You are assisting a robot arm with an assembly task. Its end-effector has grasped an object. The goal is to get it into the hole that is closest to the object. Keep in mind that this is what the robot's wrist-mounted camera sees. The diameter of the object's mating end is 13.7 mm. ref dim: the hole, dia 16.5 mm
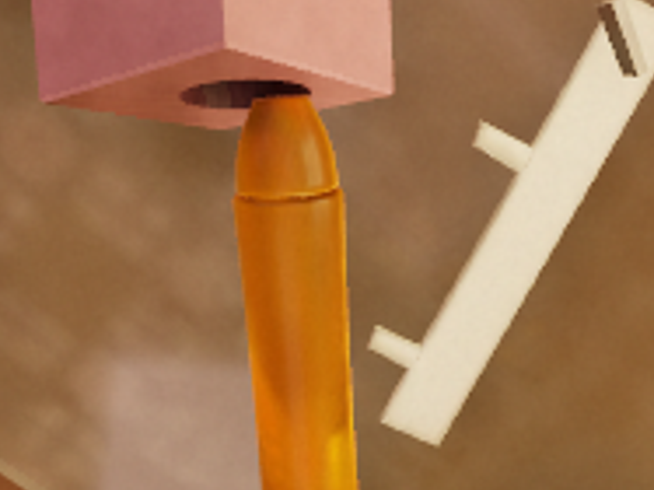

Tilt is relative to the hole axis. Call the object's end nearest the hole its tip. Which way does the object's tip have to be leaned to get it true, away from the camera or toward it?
Away
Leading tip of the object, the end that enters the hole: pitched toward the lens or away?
Toward the lens
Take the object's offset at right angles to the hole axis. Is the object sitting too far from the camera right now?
No
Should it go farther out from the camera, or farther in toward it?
Farther out from the camera, 5 mm.
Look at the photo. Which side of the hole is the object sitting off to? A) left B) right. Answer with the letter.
B
